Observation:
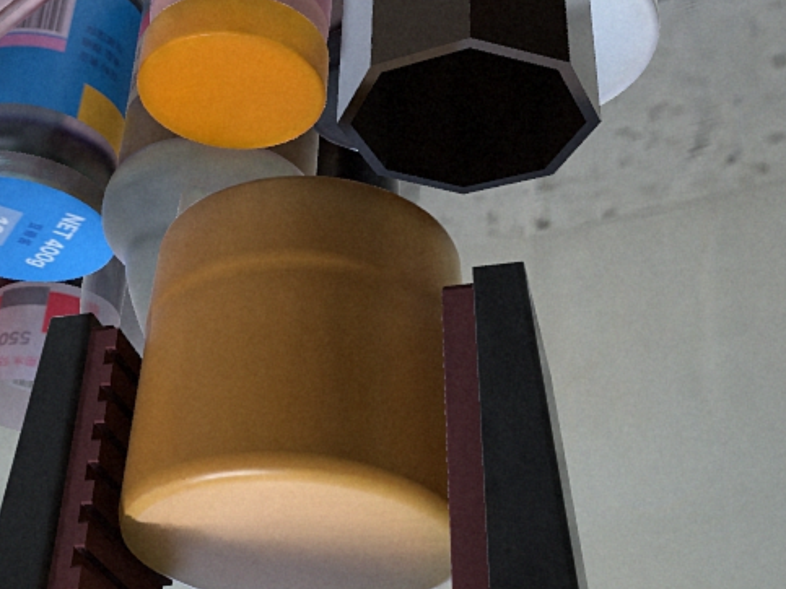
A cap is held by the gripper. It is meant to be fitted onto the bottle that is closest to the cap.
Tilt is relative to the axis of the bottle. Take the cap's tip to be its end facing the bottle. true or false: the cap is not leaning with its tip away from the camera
false
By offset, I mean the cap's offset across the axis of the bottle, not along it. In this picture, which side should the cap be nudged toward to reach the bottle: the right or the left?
It should be nudged toward the right.
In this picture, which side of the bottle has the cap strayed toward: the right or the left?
It has strayed toward the left.
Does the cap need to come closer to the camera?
Yes.
